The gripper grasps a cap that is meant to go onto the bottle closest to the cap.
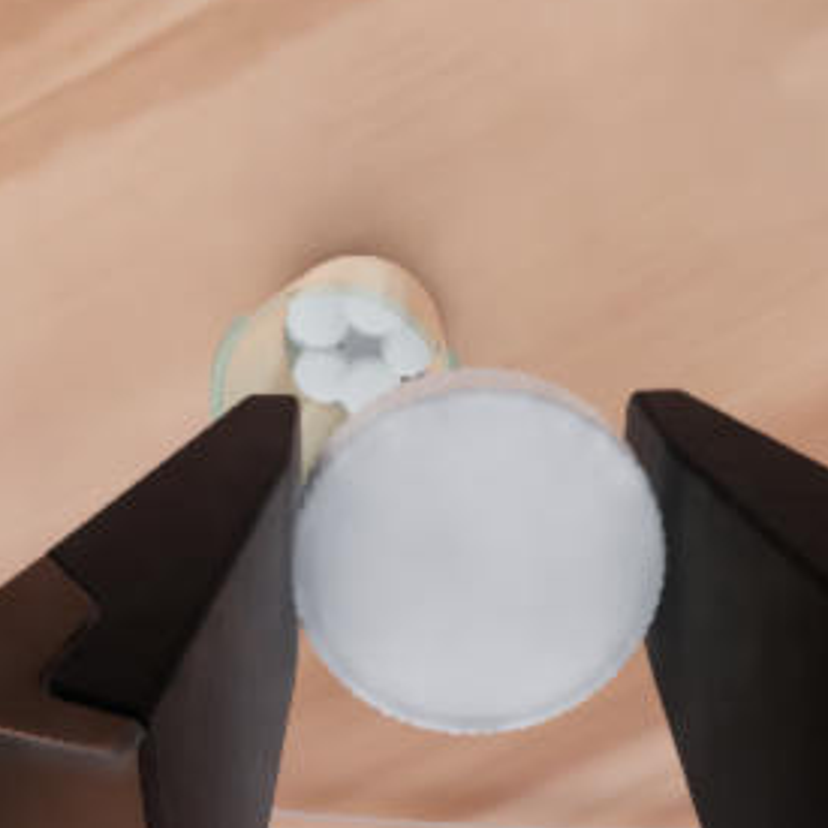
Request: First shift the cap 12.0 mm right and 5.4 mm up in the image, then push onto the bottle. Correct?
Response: No. That move goes the wrong way. Tilt the cap's rear end 5° up in the image, pivoting on its leading end. Shift the cap 12.0 mm left and 5.4 mm up in the image. Then slide it straight on.

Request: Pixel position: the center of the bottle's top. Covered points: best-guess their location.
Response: x=332, y=406

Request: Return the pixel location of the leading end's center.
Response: x=474, y=539

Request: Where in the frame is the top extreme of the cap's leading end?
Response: x=476, y=364

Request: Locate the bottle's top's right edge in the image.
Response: x=456, y=406

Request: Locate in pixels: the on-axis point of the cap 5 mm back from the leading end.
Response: x=478, y=562

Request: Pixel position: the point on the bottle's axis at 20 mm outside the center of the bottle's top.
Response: x=316, y=446

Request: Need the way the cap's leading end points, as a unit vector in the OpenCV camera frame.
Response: [0.01, -0.02, 1.00]

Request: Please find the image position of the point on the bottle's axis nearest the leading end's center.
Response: x=308, y=467

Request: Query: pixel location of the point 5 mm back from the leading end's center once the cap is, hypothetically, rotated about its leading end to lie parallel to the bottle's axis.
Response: x=477, y=557

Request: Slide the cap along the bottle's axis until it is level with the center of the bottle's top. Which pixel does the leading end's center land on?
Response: x=462, y=463

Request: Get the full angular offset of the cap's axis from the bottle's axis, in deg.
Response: 5
